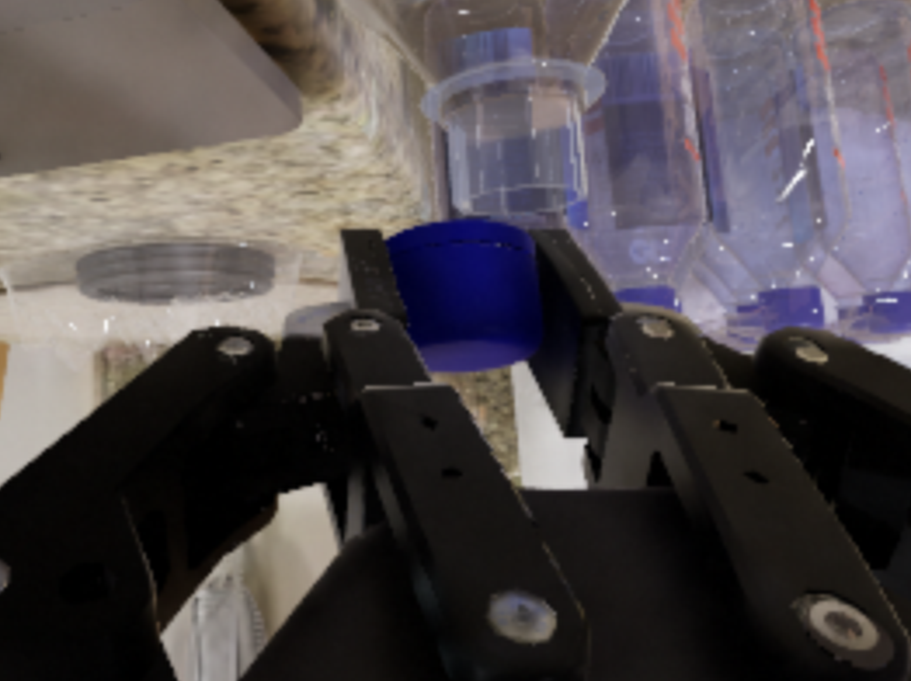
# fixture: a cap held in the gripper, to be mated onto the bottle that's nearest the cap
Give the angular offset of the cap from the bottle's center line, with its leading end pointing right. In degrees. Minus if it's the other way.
0
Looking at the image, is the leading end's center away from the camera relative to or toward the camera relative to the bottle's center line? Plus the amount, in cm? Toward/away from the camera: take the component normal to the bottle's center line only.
Can't tell exactly from this view: probably between 0.3 cm away and 1.5 cm away. I'd look again from closer, or from another side.
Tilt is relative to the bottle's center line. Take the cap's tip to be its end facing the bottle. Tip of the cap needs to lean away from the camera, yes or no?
No
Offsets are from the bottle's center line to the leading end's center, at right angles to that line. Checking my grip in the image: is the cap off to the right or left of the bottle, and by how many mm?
Left, 13 mm
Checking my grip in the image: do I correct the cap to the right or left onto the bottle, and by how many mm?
Right, 13 mm
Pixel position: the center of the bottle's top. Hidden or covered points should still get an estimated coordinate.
[520, 201]
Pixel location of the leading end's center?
[453, 250]
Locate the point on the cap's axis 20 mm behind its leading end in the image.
[461, 354]
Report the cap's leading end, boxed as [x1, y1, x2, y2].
[374, 219, 534, 276]
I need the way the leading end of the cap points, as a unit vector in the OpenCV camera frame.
[0.00, -0.93, 0.36]
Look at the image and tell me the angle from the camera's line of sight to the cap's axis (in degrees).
69 deg
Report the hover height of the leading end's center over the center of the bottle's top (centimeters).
0.7 cm
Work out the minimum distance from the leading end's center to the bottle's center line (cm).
1.4 cm
